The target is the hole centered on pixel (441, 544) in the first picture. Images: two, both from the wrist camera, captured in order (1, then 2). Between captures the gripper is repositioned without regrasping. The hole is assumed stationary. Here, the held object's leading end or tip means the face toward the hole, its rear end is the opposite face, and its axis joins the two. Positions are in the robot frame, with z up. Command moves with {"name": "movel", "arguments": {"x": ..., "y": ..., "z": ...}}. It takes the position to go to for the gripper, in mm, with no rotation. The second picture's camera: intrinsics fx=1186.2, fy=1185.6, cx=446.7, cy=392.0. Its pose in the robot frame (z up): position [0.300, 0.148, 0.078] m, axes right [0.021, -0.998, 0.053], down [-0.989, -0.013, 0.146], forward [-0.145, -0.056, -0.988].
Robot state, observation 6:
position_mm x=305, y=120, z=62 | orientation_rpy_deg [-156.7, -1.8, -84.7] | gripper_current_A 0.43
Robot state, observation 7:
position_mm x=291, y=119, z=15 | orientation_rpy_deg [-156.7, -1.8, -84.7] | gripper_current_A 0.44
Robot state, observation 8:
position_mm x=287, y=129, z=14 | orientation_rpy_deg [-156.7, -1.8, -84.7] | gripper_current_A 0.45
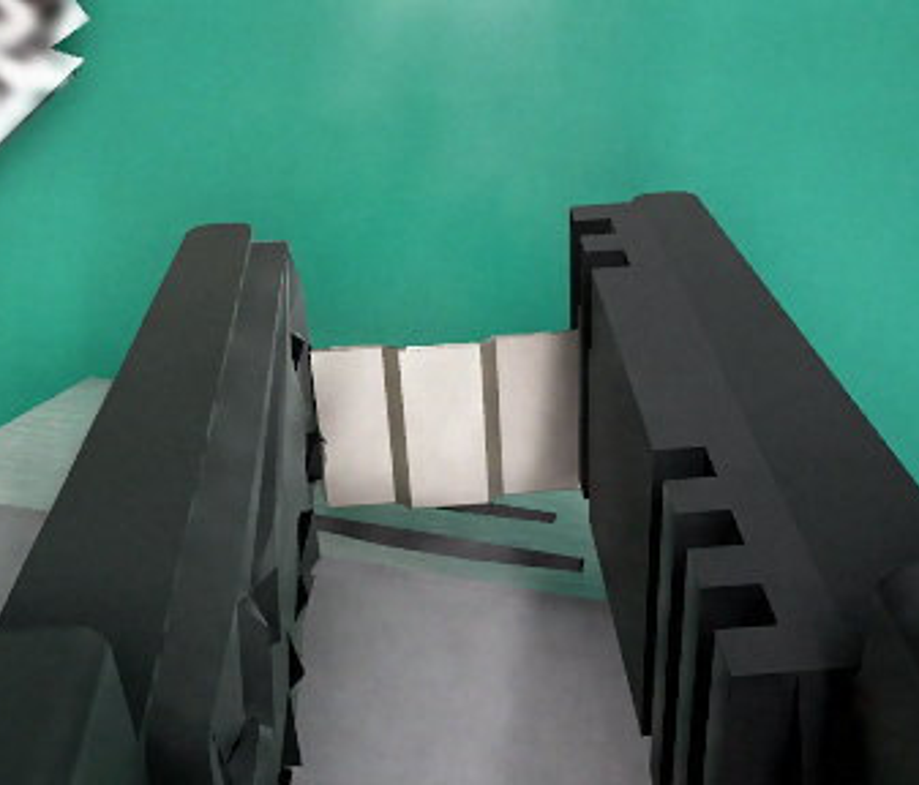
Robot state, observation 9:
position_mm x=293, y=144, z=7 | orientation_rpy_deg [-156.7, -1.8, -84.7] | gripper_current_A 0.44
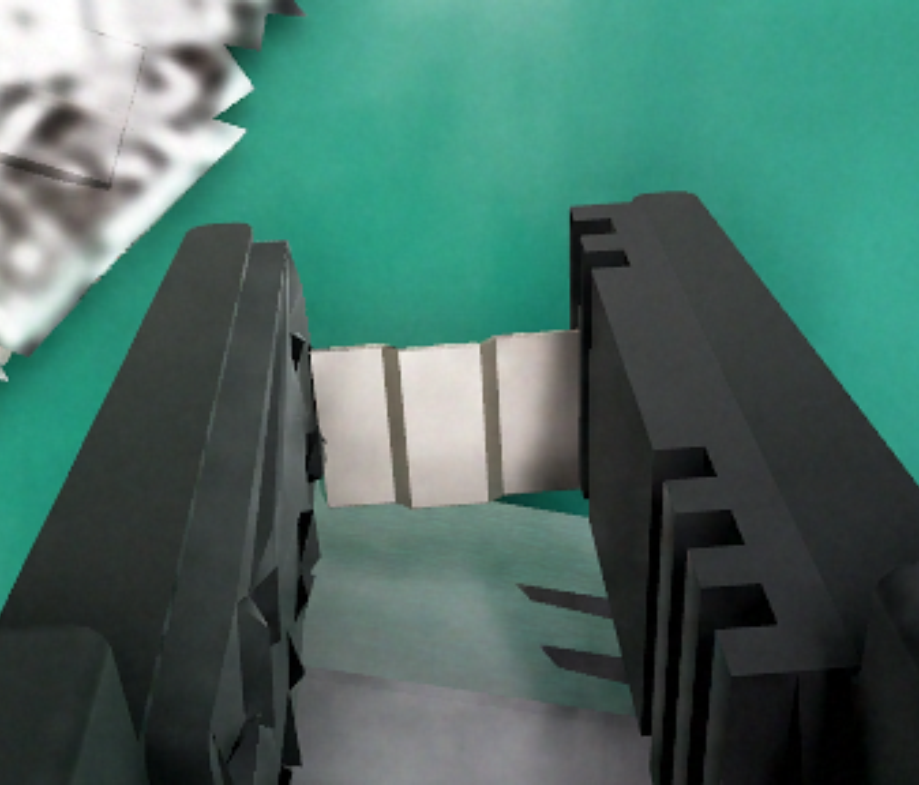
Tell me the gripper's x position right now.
293 mm
